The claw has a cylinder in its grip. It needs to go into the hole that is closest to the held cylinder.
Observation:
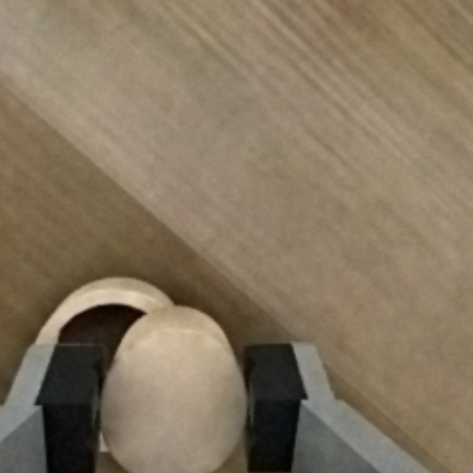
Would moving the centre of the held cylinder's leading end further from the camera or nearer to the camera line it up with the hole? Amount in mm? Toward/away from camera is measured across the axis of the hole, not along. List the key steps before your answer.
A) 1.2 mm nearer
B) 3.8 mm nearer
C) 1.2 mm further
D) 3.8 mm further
Leading end at (174, 364), hole at (110, 369)
Gap along the axis ≈ 2.3 mm
Pushed straight in, it lands at (174, 361)
Its miss has a component of 15.1 px nearer to the camera
Scale that way ≈ 4.01 px/mm
Offset = 15.1 / 4.01 = 3.8 mm
Answer: D
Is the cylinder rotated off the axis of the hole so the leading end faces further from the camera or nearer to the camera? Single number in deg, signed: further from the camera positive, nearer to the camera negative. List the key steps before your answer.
Leading end at (174, 364)
20 mm back along its center line: (174, 391)
If it were straight, that would be at (174, 401)
The difference has a component of 9.6 px nearer to the camera
At about 4.83 px/mm, that's 9.6 / 4.83 = 2.0 mm
Its back end leans asin(2.0 / 20) = 6° that way, so its leading end points further from the camera
Answer: 6
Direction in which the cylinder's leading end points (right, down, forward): [-0.10, 0.13, 0.99]
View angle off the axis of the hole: 22°
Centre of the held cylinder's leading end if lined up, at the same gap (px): (109, 373)
